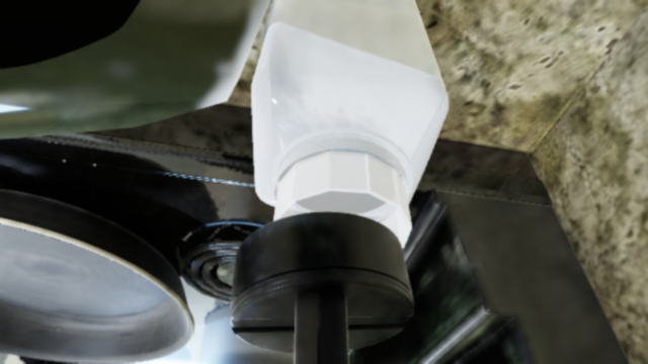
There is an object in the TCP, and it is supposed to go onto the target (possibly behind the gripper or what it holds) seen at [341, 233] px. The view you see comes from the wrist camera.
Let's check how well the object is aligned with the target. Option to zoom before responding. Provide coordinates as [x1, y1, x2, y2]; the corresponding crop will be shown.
[190, 70, 470, 350]
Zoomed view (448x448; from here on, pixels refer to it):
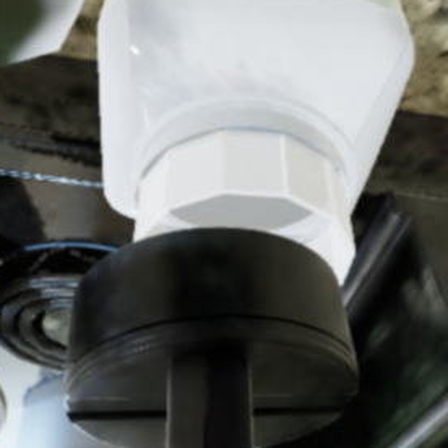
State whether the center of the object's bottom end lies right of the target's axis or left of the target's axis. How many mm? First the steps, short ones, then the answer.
Leading end at (207, 304), target at (242, 262)
Gap along the axis ≈ 11.0 mm
Pushed straight on, it lands at (208, 261)
Its miss has a component of 34.1 px left
Scale that way ≈ 4.52 px/mm
Offset = 34.1 / 4.52 = 7.5 mm
=> Left, 7.5 mm
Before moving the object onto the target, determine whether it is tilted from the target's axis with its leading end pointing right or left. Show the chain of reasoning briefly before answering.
Leading end at (207, 304)
10 mm back along its center line: (209, 349)
If it were straight, that would be at (205, 348)
The difference has a component of 4.4 px right
At about 5.04 px/mm, that's 4.4 / 5.04 = 0.9 mm
Its back end leans asin(0.9 / 10) = 5° that way, so its leading end points left
=> Left
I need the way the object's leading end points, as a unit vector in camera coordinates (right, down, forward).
[-0.06, -0.75, 0.66]
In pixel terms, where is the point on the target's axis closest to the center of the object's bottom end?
(243, 305)
